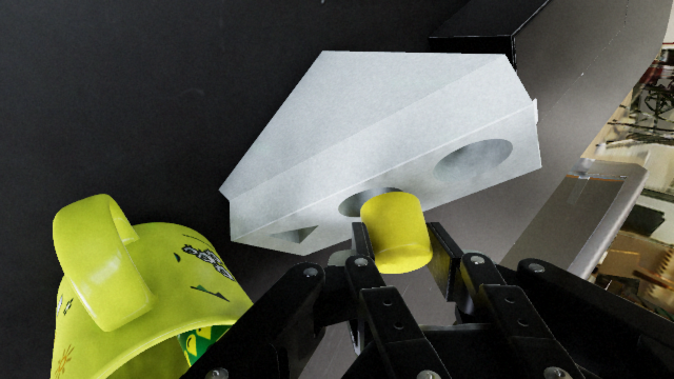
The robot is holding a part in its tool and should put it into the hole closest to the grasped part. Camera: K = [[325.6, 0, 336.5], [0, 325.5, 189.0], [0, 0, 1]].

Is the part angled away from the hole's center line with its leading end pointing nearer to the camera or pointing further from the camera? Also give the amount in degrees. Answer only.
Further, 11 degrees
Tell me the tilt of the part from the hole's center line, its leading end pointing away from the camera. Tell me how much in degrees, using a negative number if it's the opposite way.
11
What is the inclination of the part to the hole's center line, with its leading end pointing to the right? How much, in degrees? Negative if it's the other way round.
3
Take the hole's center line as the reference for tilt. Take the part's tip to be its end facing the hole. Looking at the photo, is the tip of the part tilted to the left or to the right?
To the right.
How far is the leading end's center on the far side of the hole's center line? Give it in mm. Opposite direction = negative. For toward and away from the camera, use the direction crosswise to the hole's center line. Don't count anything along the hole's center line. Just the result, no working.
4
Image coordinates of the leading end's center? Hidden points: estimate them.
(389, 209)
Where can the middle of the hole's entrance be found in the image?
(371, 203)
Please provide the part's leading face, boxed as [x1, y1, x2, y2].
[360, 191, 420, 224]
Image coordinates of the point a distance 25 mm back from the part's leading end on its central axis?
(398, 253)
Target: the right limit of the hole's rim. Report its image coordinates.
(405, 195)
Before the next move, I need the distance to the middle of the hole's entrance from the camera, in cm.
17.0 cm
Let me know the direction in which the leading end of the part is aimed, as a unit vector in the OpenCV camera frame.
[-0.07, -0.80, 0.60]
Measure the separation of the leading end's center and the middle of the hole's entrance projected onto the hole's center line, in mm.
4 mm
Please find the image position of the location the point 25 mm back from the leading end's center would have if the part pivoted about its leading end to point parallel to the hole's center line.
(402, 255)
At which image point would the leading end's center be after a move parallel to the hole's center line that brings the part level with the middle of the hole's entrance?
(388, 202)
